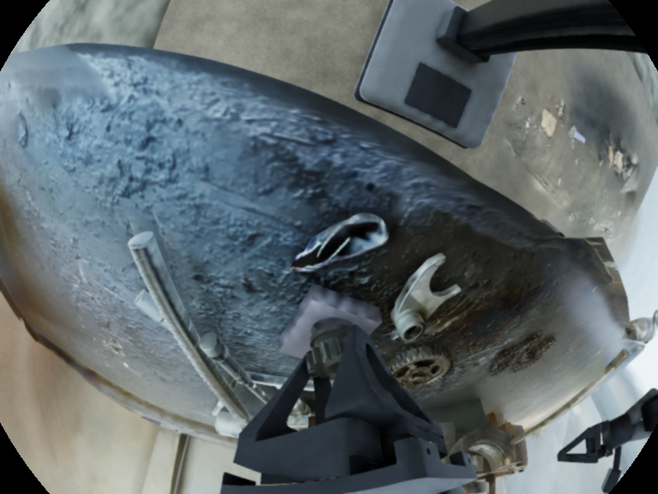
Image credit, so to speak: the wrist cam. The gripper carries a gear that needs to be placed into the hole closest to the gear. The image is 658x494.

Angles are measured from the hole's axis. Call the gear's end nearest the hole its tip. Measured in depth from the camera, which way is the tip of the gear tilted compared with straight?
Toward the camera
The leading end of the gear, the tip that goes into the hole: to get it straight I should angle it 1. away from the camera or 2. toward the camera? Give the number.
1
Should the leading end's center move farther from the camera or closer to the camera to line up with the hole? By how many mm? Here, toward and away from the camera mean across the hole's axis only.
Farther, 6.8 mm
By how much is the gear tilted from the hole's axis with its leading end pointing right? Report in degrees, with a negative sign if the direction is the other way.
-12.2
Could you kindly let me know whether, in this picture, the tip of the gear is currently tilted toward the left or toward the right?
The tip is tilted toward the left.
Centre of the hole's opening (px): (333, 331)
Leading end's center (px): (332, 337)
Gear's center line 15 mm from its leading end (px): (337, 357)
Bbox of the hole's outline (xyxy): [310, 317, 355, 344]
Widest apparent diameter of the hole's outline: 44 px
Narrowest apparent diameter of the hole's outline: 27 px
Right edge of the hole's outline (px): (355, 331)
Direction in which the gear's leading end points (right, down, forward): [-0.22, -0.64, 0.73]
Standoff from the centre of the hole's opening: 9.9 mm
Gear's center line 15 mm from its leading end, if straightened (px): (332, 356)
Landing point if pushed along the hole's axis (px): (331, 325)
